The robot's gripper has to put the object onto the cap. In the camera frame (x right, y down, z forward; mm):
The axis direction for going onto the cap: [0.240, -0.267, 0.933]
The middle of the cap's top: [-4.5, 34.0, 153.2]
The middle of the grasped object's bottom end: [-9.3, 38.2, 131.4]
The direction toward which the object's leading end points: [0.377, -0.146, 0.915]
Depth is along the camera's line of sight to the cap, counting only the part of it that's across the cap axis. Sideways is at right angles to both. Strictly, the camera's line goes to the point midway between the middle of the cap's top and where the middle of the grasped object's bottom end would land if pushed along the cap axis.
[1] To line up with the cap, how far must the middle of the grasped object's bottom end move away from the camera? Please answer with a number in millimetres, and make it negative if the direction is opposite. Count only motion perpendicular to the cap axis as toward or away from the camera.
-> 2.0
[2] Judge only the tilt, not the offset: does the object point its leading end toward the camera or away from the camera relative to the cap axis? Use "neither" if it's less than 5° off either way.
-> neither
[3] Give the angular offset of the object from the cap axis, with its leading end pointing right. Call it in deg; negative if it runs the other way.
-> 10
